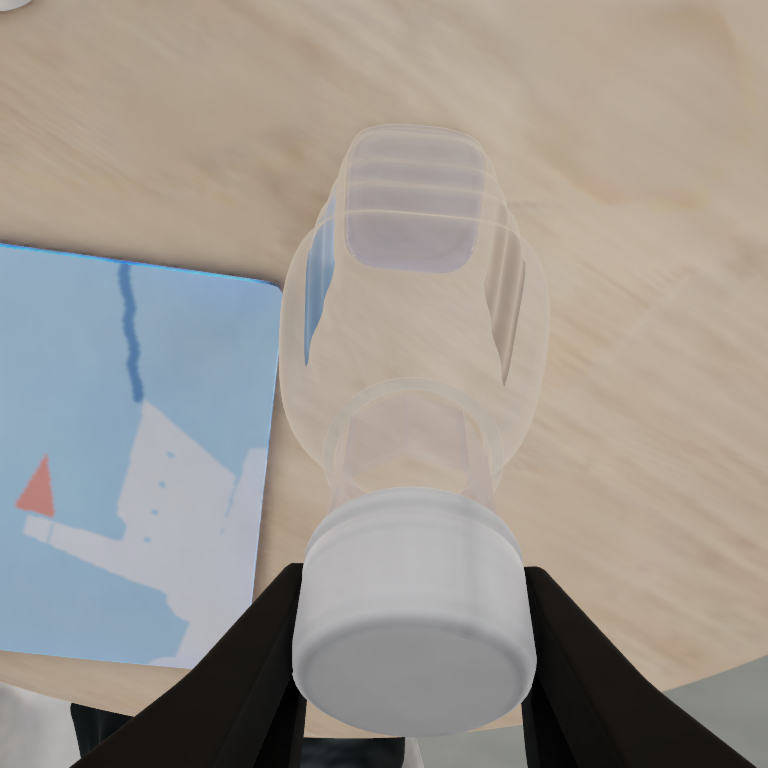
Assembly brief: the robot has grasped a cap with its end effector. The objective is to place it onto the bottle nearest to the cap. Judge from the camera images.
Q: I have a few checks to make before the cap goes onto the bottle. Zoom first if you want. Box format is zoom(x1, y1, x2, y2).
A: zoom(210, 340, 580, 710)
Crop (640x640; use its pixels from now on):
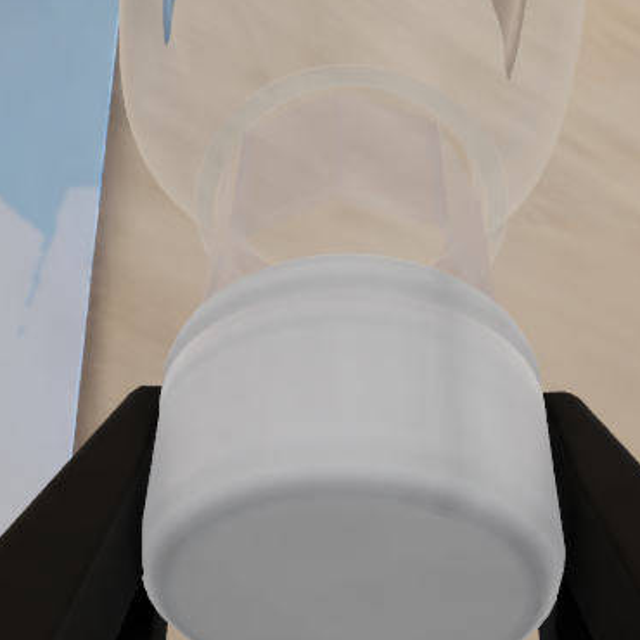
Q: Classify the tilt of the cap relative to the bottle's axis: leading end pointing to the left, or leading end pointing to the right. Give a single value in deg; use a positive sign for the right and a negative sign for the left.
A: 0.6
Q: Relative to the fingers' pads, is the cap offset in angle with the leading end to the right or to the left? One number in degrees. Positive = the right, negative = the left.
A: 0.5
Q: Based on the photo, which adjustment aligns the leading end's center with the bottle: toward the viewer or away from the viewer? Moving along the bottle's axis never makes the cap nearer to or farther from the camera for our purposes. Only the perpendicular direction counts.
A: Toward
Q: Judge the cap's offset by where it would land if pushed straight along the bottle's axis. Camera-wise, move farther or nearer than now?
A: Nearer
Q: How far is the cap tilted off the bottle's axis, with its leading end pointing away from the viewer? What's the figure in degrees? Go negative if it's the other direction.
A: -10.8
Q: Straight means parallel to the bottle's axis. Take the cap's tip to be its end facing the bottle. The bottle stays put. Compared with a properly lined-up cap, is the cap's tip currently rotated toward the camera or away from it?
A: The tip is rotated 10.8° toward the camera.
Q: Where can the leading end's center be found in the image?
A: (351, 365)
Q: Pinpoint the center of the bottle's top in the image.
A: (346, 309)
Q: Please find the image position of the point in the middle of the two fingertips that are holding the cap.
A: (353, 442)
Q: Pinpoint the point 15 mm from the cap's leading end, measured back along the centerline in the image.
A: (349, 518)
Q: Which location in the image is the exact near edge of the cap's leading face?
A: (351, 242)
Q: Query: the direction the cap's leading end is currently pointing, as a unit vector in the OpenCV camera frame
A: [0.04, -0.63, 0.78]
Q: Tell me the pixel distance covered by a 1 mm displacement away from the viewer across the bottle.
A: 8.7
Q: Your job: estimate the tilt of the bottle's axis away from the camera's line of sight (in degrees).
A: 38.7
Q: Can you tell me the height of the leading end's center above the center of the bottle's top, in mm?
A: 5
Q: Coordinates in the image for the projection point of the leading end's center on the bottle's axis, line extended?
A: (346, 348)
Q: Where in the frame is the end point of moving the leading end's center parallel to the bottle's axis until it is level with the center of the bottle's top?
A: (351, 325)
